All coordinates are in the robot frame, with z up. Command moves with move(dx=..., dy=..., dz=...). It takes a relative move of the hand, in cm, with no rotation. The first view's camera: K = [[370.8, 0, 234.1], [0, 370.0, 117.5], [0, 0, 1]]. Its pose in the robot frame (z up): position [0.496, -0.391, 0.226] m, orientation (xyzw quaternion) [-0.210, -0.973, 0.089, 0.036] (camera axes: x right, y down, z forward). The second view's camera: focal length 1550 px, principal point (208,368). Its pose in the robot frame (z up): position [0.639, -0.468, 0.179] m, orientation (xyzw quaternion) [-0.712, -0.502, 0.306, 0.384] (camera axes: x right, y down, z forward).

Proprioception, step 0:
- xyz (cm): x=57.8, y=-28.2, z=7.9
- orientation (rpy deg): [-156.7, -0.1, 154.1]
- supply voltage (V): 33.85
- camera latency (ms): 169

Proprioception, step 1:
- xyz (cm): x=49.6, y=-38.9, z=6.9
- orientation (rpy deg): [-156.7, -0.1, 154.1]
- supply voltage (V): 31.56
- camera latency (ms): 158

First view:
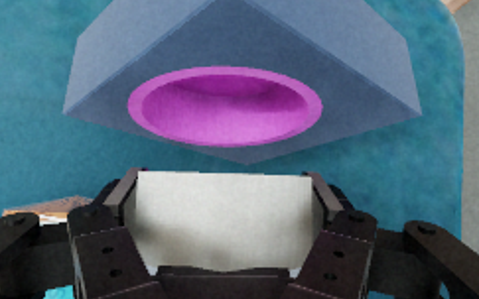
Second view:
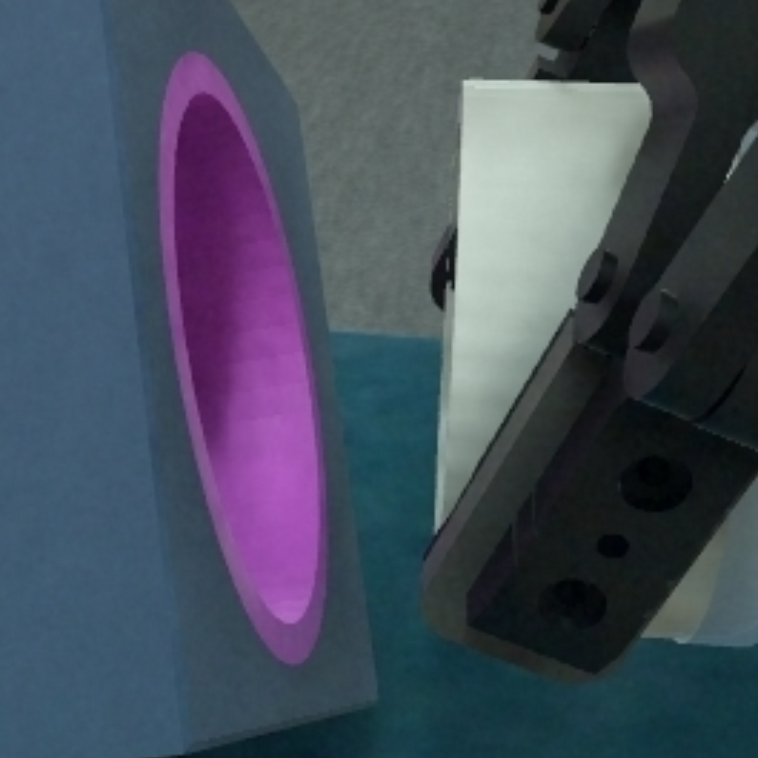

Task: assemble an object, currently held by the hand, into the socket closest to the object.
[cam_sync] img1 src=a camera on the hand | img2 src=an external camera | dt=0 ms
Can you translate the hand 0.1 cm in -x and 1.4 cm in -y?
move(dx=-0.1, dy=-1.4, dz=0.0)
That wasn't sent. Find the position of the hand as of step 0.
x=57.8, y=-28.2, z=7.9
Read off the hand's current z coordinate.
6.9
